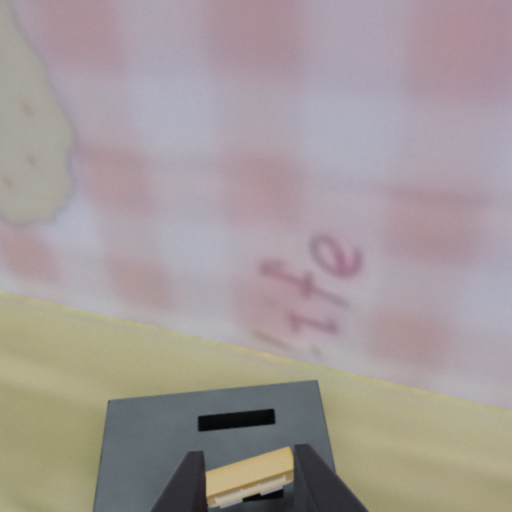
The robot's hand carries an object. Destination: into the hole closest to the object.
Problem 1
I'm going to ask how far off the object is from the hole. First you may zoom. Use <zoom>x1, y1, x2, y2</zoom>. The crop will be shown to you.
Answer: <zoom>160, 312, 360, 512</zoom>
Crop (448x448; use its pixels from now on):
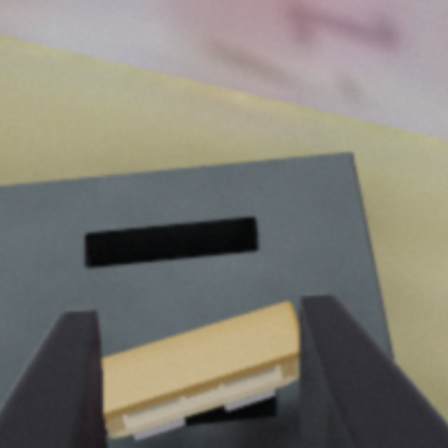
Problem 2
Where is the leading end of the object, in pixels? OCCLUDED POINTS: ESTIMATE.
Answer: (205, 415)
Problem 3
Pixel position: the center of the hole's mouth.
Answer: (181, 404)
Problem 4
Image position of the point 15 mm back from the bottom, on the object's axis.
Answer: (197, 367)
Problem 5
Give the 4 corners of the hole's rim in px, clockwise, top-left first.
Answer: (85, 392), (275, 373), (280, 415), (85, 436)
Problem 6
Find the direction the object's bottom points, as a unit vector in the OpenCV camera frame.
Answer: [0.04, 0.62, 0.79]
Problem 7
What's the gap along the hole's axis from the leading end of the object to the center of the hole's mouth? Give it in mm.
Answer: 1.7 mm
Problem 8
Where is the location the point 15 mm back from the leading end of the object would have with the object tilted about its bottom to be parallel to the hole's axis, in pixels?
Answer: (196, 335)
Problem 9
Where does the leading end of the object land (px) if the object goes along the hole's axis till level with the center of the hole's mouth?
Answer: (206, 423)
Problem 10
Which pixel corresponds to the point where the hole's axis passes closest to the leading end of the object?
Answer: (180, 396)
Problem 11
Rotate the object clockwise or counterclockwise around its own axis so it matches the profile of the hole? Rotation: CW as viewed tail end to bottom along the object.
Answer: Clockwise
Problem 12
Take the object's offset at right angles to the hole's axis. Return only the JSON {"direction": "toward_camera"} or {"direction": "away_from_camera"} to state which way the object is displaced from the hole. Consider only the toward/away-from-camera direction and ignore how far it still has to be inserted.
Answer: {"direction": "toward_camera"}
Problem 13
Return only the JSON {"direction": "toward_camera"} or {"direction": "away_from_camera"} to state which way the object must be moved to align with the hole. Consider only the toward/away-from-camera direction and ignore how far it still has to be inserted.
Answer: {"direction": "away_from_camera"}
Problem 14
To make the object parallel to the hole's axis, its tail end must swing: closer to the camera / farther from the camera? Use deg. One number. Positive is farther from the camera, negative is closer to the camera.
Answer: 11
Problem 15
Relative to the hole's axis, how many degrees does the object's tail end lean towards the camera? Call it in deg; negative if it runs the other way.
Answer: 11
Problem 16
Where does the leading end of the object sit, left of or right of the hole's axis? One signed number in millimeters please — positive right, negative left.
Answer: 2.1
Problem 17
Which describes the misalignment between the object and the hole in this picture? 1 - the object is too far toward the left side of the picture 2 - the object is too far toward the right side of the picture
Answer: 2
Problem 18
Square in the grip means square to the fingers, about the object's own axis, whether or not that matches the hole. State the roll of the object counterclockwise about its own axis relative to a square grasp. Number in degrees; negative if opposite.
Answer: 13
